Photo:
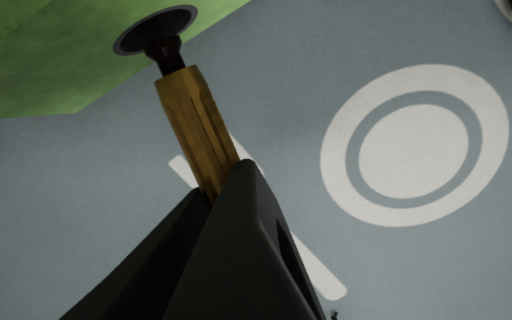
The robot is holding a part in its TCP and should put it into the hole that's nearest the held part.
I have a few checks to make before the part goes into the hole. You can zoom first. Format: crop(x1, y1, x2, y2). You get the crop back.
crop(20, 0, 280, 260)
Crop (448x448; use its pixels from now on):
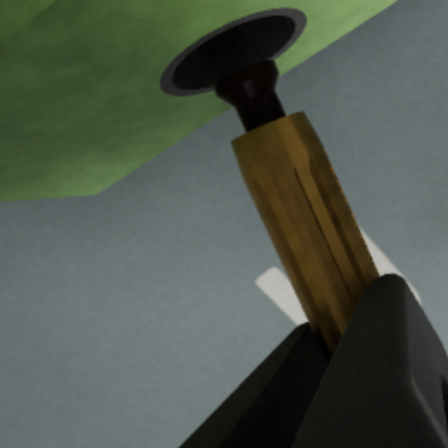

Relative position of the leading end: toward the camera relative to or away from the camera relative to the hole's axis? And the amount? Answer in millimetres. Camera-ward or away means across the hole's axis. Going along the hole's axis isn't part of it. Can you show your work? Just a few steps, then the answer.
Leading end at (242, 71), hole at (235, 54)
Gap along the axis ≈ 2.2 mm
Pushed straight in, it lands at (233, 54)
Its miss has a component of 0.6 px toward the camera
Scale that way ≈ 2.92 px/mm
Offset = 0.6 / 2.92 = 0.2 mm
=> Toward, 0.2 mm

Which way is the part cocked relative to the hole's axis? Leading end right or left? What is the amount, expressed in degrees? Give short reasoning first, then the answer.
Leading end at (242, 71)
30 mm back along its center line: (344, 298)
If it were straight, that would be at (362, 293)
The difference has a component of 18.4 px left
At about 8.16 px/mm, that's 18.4 / 8.16 = 2.3 mm
Its tail end leans asin(2.3 / 30) = 4° that way, so its leading end points right
=> Right, 4°

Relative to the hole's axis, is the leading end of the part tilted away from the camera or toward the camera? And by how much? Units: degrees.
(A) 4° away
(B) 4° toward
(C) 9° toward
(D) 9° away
C
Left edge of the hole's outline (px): (174, 85)
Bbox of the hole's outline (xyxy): [172, 15, 295, 90]
